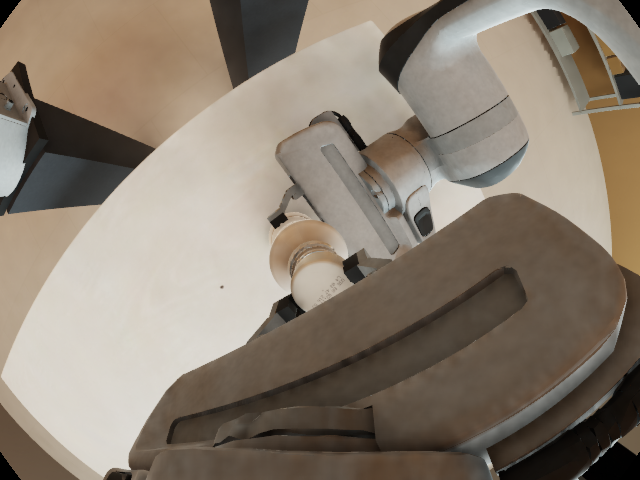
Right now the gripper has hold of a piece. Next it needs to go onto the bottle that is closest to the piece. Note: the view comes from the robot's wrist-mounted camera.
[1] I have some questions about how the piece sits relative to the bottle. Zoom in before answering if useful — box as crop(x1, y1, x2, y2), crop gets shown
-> crop(270, 220, 380, 330)
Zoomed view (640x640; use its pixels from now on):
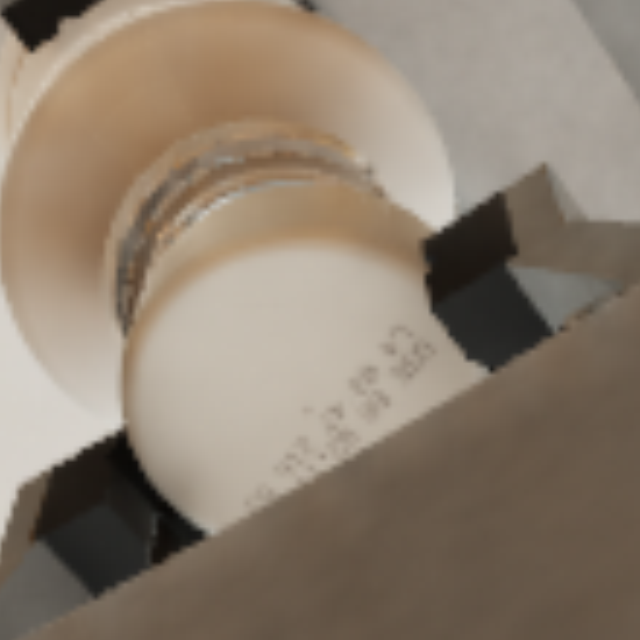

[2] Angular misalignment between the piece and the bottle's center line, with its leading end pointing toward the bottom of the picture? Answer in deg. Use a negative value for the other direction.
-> -8

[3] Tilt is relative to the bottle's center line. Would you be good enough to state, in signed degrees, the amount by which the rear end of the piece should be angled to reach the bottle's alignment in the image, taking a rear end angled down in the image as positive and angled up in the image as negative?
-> -8°

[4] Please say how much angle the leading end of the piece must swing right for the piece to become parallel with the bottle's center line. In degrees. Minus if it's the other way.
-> -15

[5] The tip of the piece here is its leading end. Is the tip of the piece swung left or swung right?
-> It's swung right.

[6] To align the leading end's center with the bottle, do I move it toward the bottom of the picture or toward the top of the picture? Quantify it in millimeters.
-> 0 mm
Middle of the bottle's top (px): (284, 311)
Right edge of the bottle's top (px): (421, 303)
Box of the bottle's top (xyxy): [143, 172, 420, 443]
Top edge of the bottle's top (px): (284, 171)
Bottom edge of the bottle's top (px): (284, 443)
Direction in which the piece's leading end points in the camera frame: [0.07, -0.29, 0.95]
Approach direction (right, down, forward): [-0.20, -0.16, 0.97]
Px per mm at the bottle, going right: 8.4
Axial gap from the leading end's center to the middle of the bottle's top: 17 mm
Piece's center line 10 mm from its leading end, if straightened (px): (333, 382)
